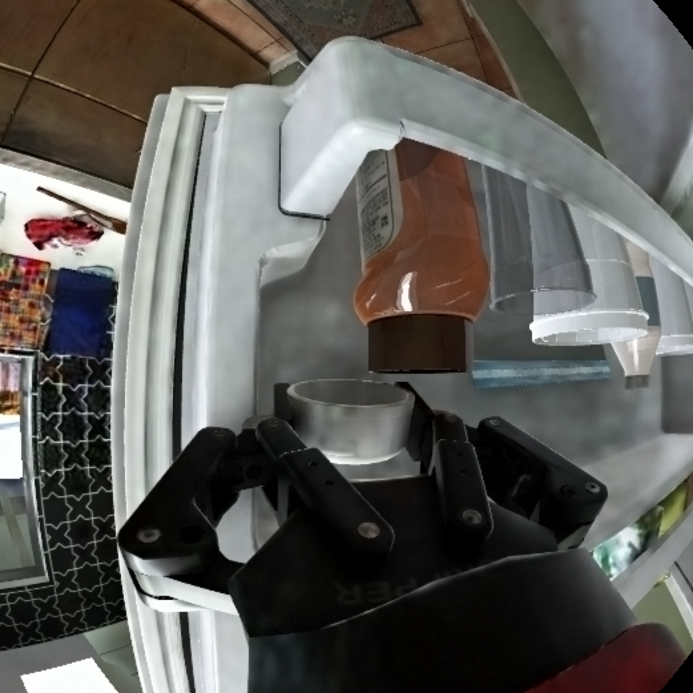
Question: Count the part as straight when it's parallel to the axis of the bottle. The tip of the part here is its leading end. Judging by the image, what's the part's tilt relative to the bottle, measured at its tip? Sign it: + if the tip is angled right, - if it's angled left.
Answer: 3°
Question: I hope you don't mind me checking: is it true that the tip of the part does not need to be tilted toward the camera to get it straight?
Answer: Yes
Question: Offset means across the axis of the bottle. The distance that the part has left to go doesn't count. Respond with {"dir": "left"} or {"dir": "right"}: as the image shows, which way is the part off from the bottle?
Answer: {"dir": "left"}
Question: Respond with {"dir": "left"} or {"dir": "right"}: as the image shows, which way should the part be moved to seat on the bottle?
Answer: {"dir": "right"}
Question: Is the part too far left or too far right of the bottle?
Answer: left
